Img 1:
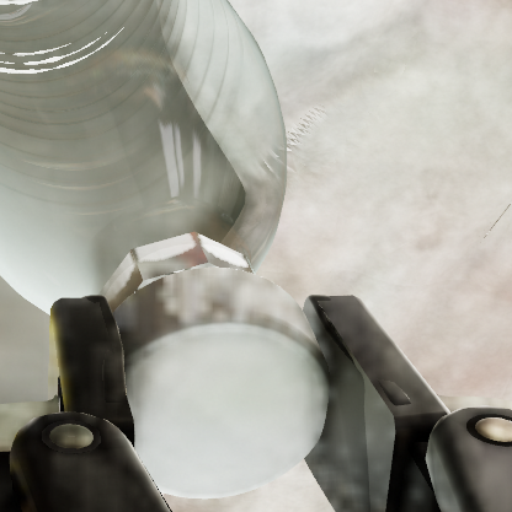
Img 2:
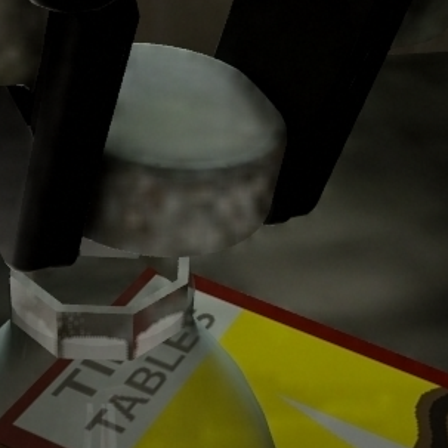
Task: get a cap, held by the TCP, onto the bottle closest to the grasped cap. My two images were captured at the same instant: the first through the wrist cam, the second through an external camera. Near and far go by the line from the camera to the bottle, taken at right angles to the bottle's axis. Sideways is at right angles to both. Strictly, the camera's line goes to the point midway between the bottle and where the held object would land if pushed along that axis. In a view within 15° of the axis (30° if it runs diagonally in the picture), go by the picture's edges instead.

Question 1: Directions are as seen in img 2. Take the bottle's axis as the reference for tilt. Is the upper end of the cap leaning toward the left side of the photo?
No
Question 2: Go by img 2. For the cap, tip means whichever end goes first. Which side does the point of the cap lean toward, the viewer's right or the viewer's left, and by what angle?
The viewer's left, 5.6°
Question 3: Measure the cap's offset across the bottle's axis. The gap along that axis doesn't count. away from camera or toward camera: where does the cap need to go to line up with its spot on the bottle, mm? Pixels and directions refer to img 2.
away from camera, 5.4 mm
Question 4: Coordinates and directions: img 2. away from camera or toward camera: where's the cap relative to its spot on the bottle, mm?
toward camera, 5.4 mm
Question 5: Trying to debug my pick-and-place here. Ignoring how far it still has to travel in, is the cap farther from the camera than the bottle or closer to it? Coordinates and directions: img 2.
Closer
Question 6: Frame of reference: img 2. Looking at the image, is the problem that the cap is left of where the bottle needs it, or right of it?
It's right of it.
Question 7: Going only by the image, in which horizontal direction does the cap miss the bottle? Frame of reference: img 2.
Rightward
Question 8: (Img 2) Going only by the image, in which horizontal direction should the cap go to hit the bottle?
Leftward
